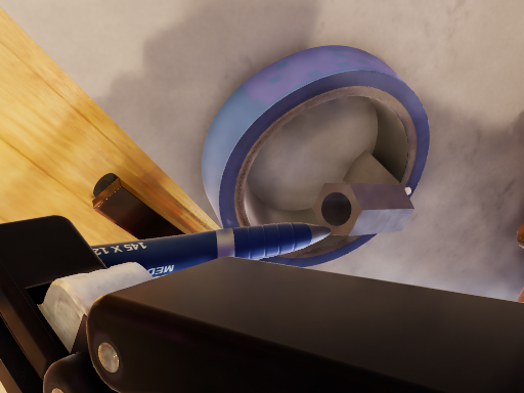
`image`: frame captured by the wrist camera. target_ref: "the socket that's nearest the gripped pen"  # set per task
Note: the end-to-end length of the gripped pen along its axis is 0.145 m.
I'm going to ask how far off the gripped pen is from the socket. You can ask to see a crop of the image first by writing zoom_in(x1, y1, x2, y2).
zoom_in(240, 170, 380, 310)
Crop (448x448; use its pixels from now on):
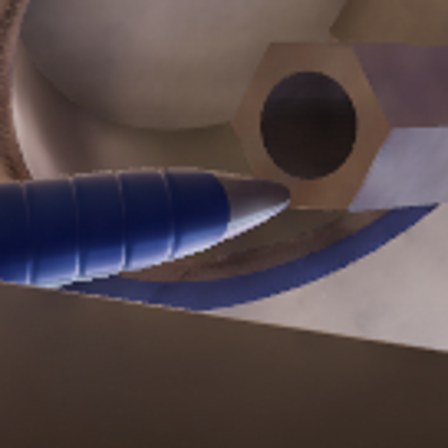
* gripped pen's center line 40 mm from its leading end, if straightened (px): (42, 214)
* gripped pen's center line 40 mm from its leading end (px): (23, 236)
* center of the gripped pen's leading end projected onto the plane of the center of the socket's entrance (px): (294, 194)
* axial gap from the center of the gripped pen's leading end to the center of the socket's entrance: 0.0027 m

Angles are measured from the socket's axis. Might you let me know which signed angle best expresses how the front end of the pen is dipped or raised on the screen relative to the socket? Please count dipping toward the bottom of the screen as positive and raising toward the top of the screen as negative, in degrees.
-3°
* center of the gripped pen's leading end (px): (280, 195)

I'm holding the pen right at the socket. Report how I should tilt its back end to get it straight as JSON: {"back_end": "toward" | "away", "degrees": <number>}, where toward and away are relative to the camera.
{"back_end": "toward", "degrees": 4}

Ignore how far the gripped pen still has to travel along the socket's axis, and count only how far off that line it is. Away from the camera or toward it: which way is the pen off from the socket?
away

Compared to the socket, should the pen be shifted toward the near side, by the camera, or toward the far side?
Toward the near side, 2.4 mm.
